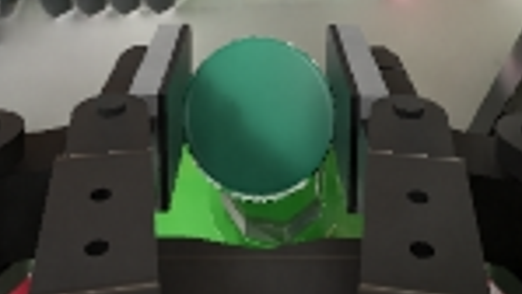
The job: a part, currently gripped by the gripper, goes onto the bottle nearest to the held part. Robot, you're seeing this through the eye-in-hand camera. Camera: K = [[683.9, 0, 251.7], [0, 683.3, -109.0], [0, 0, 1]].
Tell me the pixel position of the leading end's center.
(258, 122)

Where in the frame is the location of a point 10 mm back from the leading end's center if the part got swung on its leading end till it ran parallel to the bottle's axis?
(257, 101)

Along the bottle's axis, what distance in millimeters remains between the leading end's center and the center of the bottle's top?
22 mm

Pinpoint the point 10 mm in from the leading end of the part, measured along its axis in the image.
(258, 116)

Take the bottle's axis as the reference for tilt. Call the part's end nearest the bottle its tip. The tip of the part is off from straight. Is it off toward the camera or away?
away

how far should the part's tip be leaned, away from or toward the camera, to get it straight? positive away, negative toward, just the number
-17°

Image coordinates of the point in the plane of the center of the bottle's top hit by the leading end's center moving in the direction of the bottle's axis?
(259, 161)

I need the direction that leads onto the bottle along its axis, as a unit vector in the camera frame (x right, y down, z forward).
[0.02, 0.67, 0.74]

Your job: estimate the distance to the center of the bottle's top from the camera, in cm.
17.6 cm

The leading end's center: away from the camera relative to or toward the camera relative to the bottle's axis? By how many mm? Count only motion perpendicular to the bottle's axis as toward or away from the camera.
Away, 2 mm

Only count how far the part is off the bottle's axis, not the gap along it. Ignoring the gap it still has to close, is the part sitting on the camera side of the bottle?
No

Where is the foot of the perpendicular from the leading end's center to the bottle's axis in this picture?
(273, 132)
